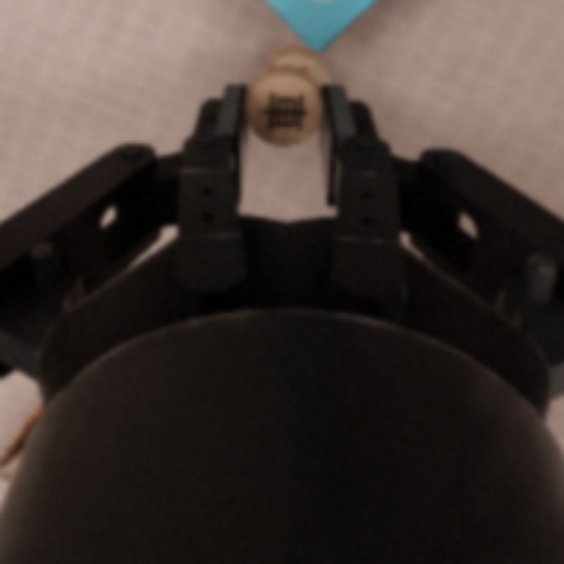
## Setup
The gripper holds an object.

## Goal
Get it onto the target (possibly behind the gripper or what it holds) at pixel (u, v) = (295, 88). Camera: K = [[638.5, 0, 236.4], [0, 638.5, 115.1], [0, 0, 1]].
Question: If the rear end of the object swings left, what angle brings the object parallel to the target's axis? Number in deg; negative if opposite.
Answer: 1
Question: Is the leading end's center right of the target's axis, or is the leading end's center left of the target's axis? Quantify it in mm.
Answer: Left, 3.8 mm
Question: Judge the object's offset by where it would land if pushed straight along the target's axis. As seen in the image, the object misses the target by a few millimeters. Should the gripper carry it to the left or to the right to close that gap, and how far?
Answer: To the right, 3.8 mm
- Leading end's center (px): [283, 100]
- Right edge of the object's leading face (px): [321, 100]
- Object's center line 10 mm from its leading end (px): [284, 111]
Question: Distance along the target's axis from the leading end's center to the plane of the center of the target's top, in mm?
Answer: Can't tell exactly when looking along the axis: roughly 4 to 27 mm. A side view would settle it.
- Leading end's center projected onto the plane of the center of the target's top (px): [284, 88]
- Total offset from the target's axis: 3.8 mm
